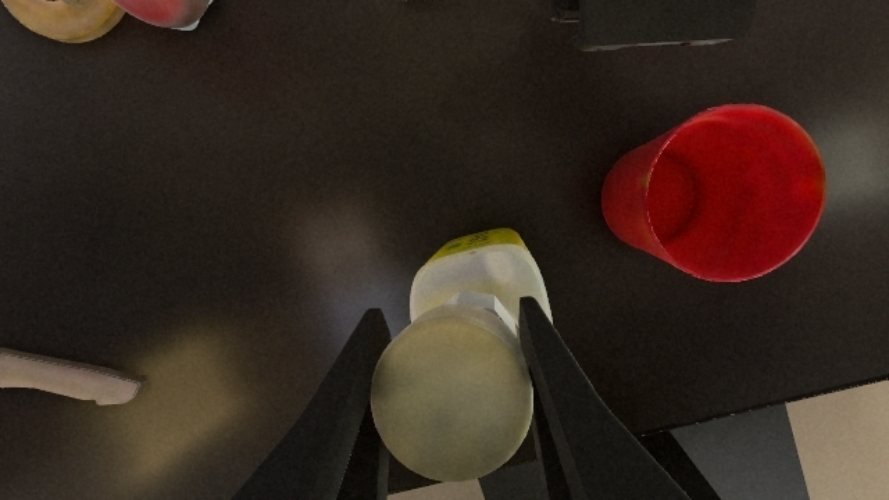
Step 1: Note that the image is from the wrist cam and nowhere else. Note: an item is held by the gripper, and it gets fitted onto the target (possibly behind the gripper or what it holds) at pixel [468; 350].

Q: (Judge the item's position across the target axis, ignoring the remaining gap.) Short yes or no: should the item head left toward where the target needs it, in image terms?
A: No
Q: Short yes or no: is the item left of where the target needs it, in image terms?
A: Yes
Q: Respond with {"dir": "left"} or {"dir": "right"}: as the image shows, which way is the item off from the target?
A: {"dir": "left"}
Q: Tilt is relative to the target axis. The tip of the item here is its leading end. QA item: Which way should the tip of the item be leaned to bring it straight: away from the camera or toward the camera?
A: The tip should be leaned 8° toward the camera.
